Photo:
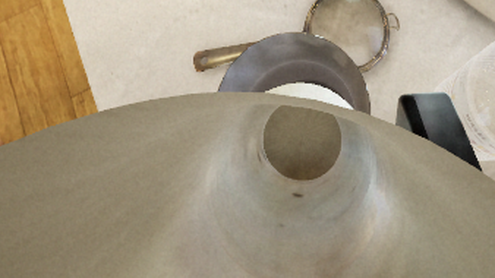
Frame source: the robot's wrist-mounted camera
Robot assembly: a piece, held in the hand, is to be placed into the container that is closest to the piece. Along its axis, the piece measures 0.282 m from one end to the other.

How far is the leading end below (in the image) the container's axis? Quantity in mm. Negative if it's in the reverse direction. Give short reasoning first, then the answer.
Leading end at (303, 133), container at (292, 110)
Gap along the axis ≈ 3.8 mm
Pushed straight in, it lands at (304, 134)
Its miss has a component of 23.9 px down in the image
Scale that way ≈ 2.09 px/mm
Offset = 23.9 / 2.09 = 11.4 mm
=> 11.4
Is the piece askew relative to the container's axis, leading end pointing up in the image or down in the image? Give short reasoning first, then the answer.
Leading end at (303, 133)
50 mm back along its center line: (303, 139)
If it were straight, that would be at (296, 126)
The difference has a component of 13.6 px down in the image
At about 2.68 px/mm, that's 13.6 / 2.68 = 5.1 mm
Its back end leans asin(5.1 / 50) = 6° that way, so its leading end points up in the image
=> Up
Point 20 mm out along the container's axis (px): (288, 105)
